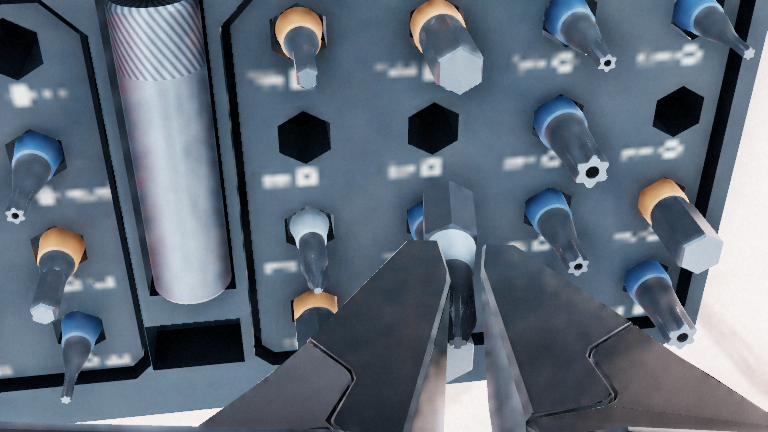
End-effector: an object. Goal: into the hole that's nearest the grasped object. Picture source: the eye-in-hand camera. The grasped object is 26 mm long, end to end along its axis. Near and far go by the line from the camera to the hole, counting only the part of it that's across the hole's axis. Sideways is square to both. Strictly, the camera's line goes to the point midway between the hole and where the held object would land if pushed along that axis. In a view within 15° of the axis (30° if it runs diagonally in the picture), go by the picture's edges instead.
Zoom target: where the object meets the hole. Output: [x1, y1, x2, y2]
[290, 30, 660, 400]
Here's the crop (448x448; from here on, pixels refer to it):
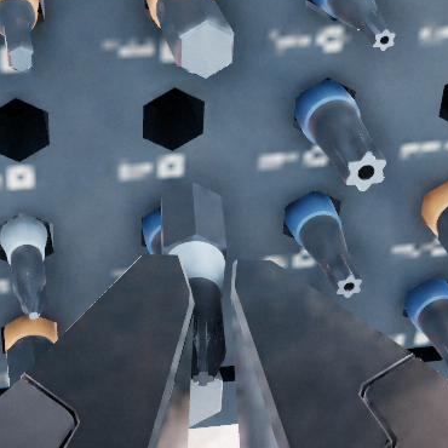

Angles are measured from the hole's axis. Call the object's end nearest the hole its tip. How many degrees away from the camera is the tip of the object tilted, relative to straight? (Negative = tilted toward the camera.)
-2°

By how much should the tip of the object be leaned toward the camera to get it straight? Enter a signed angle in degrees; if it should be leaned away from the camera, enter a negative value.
-2°

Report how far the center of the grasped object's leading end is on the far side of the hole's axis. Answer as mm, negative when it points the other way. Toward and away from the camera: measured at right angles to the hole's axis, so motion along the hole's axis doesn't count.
+4.2

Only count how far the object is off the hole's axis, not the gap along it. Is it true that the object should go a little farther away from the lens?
No

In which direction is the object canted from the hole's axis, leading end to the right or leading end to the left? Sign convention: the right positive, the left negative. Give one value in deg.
+10

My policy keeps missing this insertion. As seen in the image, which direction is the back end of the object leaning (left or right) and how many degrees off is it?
Left, 10 degrees

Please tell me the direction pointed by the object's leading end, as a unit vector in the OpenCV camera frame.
[0.01, -0.62, 0.78]

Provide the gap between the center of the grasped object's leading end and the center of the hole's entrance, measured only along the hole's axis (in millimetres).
11.4 mm

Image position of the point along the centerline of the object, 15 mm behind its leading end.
(197, 299)

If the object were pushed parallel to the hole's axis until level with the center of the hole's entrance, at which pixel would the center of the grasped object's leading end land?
(170, 154)

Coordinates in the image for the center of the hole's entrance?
(174, 119)

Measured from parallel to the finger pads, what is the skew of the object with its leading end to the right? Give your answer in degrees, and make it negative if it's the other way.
-1

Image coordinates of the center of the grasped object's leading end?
(190, 205)

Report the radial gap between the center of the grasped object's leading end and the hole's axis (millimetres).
4.6 mm
